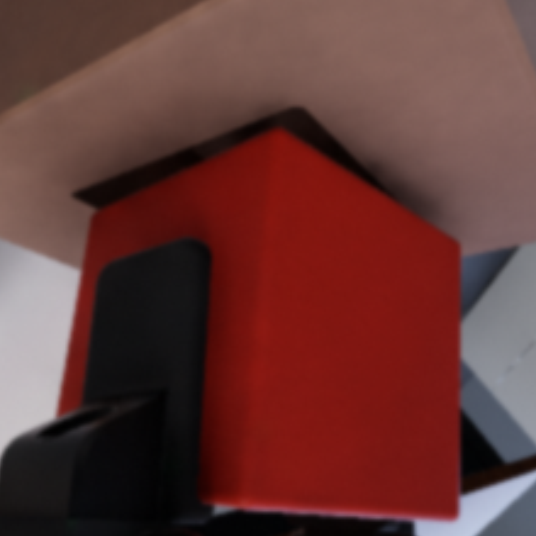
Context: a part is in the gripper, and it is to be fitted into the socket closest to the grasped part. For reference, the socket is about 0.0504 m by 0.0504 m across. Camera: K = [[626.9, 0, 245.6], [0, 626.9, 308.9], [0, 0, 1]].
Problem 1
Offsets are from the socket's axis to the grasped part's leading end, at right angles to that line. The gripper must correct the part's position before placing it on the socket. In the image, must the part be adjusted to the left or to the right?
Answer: To the left
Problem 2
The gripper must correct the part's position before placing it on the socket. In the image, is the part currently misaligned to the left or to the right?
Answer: To the right
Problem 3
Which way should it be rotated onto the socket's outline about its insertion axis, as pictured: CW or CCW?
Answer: CW
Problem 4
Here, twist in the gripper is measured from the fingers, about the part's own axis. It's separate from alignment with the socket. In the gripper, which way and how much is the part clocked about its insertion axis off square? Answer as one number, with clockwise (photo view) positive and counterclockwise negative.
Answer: -8°
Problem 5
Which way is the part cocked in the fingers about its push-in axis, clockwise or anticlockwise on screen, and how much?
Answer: anticlockwise, 8°
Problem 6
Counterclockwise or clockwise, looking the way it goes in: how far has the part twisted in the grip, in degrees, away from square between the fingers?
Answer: counterclockwise, 8 degrees
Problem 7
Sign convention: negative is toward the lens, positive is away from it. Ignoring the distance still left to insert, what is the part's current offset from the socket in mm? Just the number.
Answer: -3.7
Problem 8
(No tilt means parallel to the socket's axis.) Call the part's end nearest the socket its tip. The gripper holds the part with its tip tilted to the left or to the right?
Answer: The tip is tilted to the right.
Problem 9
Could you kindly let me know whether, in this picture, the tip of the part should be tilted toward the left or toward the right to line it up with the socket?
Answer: The tip should be tilted toward the left.
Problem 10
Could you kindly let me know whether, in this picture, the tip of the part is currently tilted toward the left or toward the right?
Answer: The tip is tilted toward the right.
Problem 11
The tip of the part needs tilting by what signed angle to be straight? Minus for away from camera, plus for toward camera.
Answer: -2°
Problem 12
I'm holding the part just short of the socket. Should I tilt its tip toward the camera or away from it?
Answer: Away from the camera.
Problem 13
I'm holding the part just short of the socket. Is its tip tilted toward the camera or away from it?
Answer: Toward the camera.
